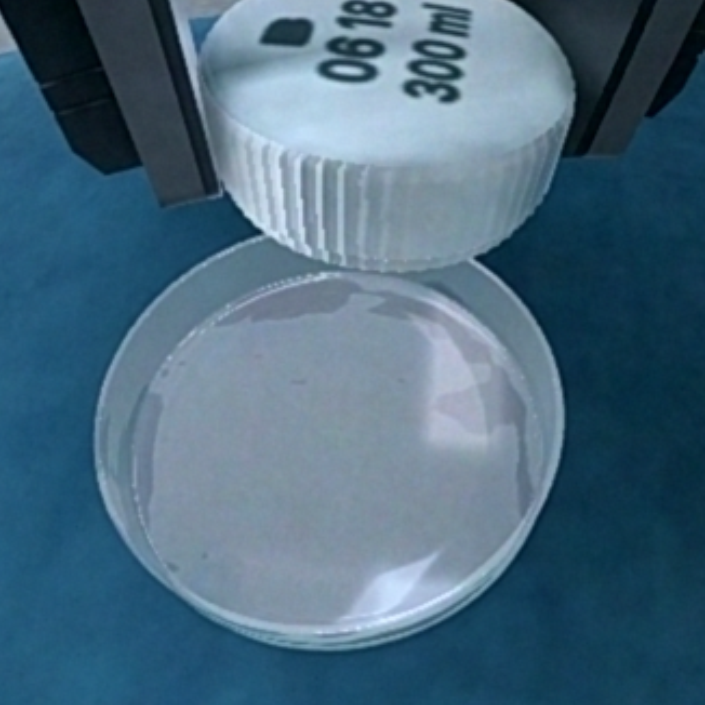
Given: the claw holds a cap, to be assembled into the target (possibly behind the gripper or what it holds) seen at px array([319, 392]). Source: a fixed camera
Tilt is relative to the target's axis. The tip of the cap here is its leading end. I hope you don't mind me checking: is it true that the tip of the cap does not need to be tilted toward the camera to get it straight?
No
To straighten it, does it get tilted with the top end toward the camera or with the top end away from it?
Top away
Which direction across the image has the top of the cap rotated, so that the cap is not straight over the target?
Right
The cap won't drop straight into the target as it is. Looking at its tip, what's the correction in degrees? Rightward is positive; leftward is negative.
+5.0°
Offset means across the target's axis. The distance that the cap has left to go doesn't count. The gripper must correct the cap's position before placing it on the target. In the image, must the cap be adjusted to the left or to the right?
To the left
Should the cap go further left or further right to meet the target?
left
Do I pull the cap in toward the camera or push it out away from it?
Pull it in toward the camera, 24.5 mm.
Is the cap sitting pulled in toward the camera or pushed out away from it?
Pushed out away from the camera, 24.5 mm.
